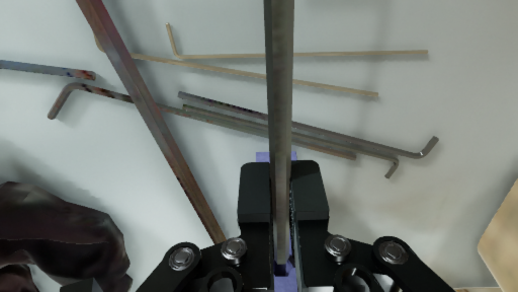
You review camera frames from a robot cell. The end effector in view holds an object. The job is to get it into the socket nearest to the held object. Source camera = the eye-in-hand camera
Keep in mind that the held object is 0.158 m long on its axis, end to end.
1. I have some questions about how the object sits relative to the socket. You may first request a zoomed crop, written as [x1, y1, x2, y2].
[240, 182, 350, 292]
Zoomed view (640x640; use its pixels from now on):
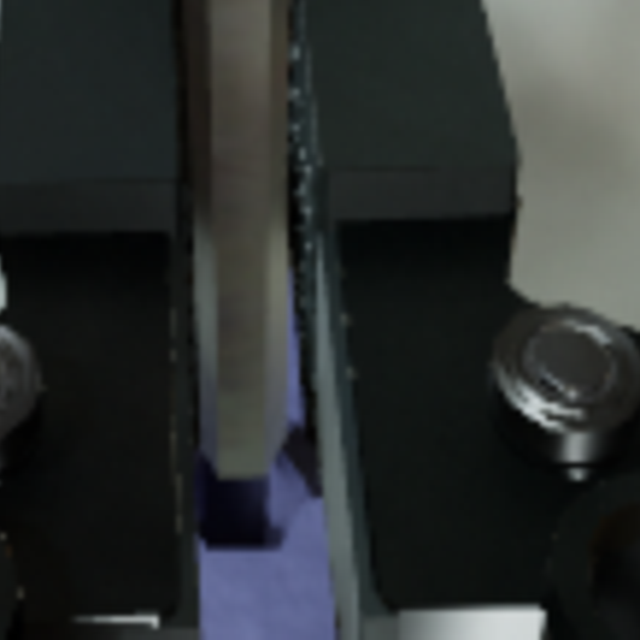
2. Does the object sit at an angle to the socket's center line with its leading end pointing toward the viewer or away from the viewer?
away
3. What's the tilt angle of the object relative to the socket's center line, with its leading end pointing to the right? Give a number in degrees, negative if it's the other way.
1
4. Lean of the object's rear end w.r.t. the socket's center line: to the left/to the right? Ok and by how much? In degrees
1° left
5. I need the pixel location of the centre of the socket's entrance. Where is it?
[240, 490]
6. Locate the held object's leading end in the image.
[240, 444]
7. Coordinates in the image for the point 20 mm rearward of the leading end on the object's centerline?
[238, 226]
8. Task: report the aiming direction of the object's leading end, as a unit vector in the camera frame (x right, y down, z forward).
[0.05, 0.77, 0.63]
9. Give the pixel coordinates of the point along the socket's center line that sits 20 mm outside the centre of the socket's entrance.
[246, 262]
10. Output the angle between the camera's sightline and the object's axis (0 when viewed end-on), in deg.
31
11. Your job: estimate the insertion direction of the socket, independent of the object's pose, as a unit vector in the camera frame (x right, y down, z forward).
[0.02, 0.82, 0.58]
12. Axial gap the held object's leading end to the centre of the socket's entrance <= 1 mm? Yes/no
no
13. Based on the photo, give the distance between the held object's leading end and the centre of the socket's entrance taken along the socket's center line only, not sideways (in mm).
4
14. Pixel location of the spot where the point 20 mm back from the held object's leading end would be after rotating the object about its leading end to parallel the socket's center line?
[247, 205]
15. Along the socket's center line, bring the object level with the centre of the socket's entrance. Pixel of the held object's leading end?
[239, 489]
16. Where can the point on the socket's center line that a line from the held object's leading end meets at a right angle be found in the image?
[241, 445]
